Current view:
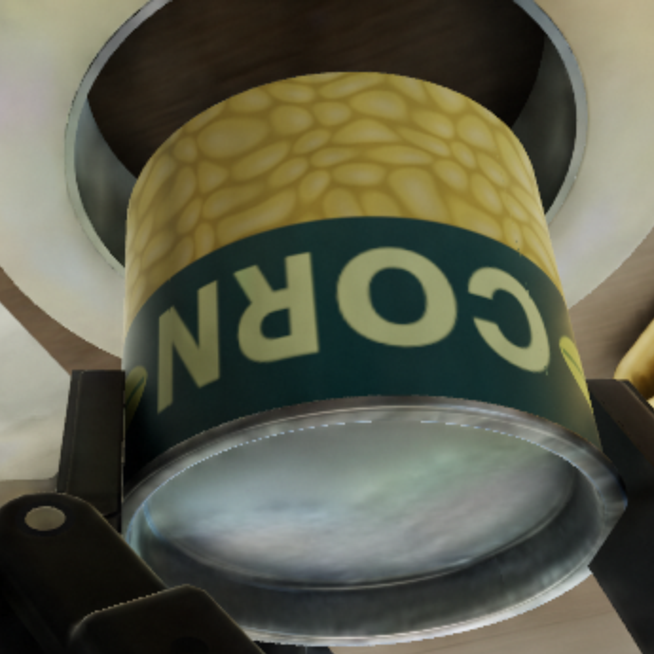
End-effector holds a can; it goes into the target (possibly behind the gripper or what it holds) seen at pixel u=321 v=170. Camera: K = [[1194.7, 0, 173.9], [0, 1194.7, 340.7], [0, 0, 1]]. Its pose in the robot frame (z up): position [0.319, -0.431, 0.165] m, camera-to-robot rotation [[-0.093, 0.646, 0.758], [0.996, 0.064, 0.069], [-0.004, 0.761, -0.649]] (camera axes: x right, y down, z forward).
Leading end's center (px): (328, 225)
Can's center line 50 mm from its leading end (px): (357, 506)
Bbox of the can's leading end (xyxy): [127, 69, 535, 343]
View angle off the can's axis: 48.4 degrees
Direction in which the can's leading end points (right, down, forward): [0.00, -0.80, 0.59]
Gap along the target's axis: 4.1 mm
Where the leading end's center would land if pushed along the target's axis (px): (326, 207)
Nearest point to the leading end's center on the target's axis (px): (323, 188)
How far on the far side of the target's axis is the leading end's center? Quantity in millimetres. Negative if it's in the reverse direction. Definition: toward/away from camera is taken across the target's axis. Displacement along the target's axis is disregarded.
7.9
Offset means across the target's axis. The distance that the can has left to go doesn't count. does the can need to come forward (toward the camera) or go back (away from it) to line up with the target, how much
forward, 7.9 mm
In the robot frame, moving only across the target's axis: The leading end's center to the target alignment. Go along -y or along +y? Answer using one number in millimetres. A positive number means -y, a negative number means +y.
2.2
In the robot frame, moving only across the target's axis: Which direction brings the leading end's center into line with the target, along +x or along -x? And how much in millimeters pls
-x, 7.6 mm
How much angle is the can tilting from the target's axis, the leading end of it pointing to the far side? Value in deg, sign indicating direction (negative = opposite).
-4.0
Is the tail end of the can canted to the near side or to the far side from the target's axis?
Far side
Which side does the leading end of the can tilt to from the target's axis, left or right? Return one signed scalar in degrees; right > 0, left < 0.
0.5
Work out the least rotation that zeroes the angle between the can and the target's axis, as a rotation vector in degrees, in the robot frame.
[1, -4, 0]
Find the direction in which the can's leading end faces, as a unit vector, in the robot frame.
[-0.07, -0.01, -1.00]
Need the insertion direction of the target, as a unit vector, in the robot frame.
[0.00, 0.00, -1.00]
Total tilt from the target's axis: 4.0 degrees
